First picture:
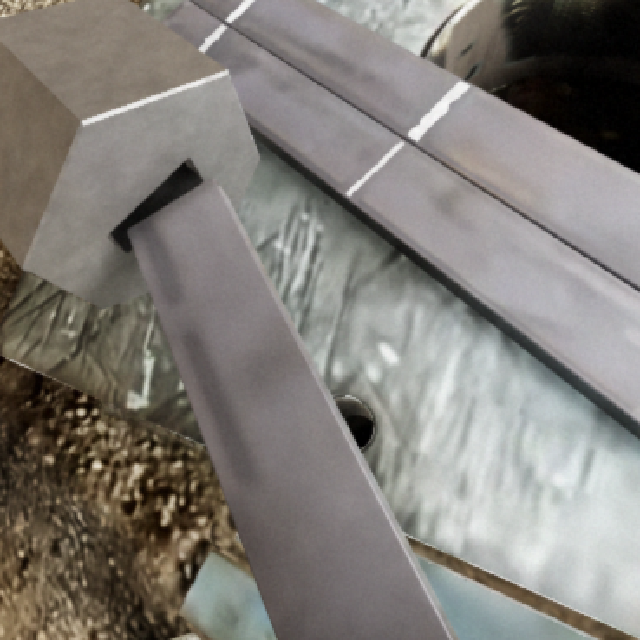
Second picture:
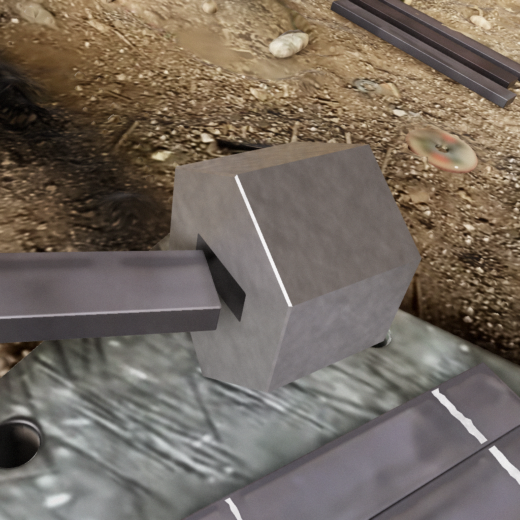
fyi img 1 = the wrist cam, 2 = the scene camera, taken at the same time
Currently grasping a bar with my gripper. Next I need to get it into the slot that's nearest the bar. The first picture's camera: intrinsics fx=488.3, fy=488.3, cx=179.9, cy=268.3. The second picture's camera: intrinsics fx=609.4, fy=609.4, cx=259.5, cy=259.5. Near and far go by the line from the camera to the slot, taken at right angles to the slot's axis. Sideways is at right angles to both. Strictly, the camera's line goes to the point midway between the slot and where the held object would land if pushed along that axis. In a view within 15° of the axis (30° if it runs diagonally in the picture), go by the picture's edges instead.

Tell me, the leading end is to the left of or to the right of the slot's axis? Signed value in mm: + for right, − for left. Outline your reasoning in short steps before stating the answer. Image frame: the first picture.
Leading end at (176, 211), slot at (156, 207)
Gap along the axis ≈ 4.2 mm
Pushed straight in, it lands at (165, 201)
Its miss has a component of 10.9 px right
Scale that way ≈ 4.07 px/mm
Offset = 10.9 / 4.07 = 2.7 mm
Final answer: 2.7
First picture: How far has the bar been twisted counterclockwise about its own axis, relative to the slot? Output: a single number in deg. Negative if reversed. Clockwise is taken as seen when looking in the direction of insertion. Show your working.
Across its leading end, its midline runs from (134, 236) to (219, 184)
Matched to the slot, that would run from (133, 235) to (220, 186)
So it's rolled about 3° counterclockwise
Final answer: 3
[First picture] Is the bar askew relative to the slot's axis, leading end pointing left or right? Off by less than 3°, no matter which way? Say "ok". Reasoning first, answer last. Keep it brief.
Leading end at (176, 211)
50 mm back along its center line: (262, 405)
If it were straight, that would be at (329, 363)
The difference has a component of 76.4 px left
At about 5.15 px/mm, that's 76.4 / 5.15 = 14.8 mm
Its tail end leans asin(14.8 / 50) = 17° that way, so its leading end points right
Final answer: Right
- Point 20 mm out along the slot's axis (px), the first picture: (208, 259)
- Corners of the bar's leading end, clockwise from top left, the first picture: (125, 229), (212, 175), (226, 193), (143, 243)
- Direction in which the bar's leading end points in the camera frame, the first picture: [-0.34, -0.81, 0.49]
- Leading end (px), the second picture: (209, 288)
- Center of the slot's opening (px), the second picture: (218, 276)
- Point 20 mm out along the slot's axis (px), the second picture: (154, 297)
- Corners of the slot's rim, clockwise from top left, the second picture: (197, 232), (246, 294), (240, 322), (194, 261)
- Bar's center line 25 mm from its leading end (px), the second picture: (119, 291)
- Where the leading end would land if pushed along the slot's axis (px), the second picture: (222, 284)
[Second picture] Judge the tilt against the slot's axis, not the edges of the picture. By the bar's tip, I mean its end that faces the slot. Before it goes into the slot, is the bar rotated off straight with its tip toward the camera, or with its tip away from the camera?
It's rotated with its tip toward the camera.
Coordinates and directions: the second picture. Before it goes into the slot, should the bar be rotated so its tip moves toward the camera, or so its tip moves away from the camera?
It should be rotated so its tip moves away from the camera.
